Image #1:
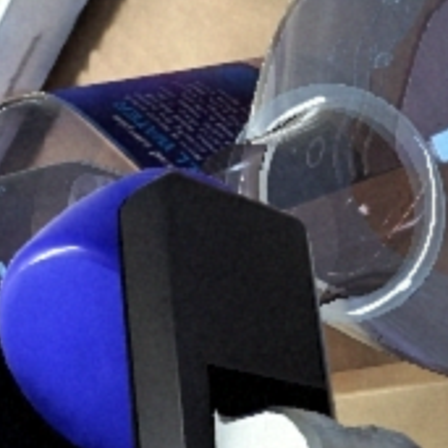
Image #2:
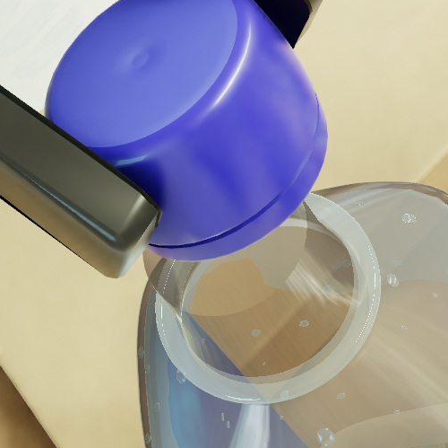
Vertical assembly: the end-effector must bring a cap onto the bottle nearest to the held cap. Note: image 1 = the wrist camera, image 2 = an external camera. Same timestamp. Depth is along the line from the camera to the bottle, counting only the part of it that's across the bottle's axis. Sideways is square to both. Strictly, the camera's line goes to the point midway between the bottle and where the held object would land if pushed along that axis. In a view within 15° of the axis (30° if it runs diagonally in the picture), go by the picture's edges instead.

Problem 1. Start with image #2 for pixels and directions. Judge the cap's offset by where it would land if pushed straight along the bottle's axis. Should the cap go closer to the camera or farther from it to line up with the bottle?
Closer
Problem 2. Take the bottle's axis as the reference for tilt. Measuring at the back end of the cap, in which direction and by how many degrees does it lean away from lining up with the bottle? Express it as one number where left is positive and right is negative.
+2.6°
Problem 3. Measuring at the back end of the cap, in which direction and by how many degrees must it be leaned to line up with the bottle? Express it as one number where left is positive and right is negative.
-2.6°
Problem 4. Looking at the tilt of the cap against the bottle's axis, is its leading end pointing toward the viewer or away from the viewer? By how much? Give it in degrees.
11.8° toward
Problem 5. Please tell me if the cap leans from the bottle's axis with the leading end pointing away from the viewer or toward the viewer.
Toward
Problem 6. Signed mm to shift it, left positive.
5.2 mm
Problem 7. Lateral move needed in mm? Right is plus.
-5.2 mm
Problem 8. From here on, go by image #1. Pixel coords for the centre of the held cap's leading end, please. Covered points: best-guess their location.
[192, 275]
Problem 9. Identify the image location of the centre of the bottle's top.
[255, 233]
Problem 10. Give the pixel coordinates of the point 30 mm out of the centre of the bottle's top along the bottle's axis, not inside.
[101, 293]
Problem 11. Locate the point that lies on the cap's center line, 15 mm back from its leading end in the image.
[126, 332]
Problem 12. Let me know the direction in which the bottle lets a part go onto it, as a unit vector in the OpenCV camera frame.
[0.61, -0.22, 0.76]
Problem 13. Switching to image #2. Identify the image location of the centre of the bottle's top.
[222, 235]
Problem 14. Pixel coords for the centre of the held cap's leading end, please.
[224, 168]
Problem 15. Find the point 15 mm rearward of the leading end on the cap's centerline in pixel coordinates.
[168, 96]
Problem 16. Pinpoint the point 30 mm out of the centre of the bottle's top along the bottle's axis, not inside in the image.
[135, 118]
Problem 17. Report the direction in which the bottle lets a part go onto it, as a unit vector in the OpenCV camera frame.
[0.41, 0.45, 0.79]
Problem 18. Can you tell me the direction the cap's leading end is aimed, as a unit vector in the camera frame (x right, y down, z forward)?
[0.52, 0.56, 0.65]
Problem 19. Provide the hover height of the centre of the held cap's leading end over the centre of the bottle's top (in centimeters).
0.72
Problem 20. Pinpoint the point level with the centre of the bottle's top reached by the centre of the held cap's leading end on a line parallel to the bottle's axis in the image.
[241, 194]
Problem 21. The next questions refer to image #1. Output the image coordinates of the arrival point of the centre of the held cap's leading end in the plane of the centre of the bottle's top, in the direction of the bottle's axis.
[225, 262]
